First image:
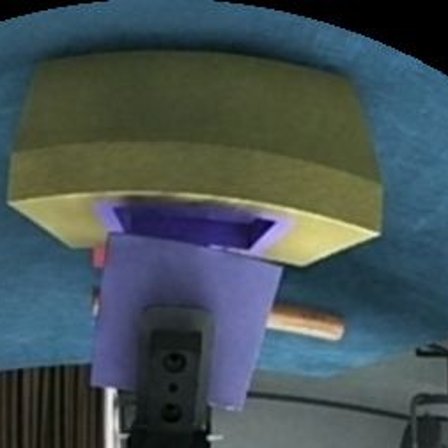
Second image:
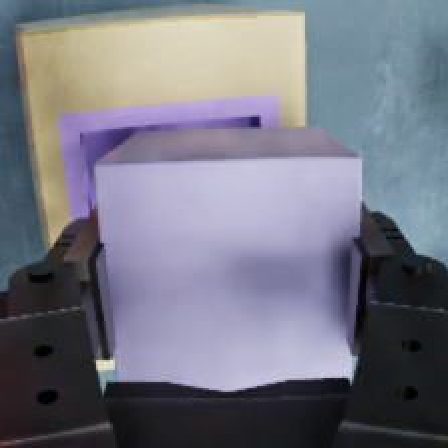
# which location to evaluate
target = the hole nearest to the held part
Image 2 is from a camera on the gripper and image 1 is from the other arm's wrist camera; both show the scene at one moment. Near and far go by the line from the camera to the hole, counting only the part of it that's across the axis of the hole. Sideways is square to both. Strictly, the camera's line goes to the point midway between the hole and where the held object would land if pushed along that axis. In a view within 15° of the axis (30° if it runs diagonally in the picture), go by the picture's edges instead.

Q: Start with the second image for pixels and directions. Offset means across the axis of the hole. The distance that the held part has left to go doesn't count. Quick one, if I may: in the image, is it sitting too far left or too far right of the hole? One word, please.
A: right
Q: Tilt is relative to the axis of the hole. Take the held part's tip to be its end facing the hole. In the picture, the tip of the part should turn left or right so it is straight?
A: left
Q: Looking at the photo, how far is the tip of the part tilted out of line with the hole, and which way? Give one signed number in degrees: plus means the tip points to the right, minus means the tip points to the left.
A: 9°
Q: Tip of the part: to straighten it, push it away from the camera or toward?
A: Toward
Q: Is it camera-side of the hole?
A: No.
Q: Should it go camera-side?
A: Yes.
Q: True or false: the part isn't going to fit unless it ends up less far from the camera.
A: True
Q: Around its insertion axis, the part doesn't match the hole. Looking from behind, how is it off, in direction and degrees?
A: Clockwise by 2°
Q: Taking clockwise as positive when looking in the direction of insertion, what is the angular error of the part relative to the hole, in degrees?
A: 2°
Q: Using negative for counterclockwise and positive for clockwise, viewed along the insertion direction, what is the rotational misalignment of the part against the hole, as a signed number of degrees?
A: +2°
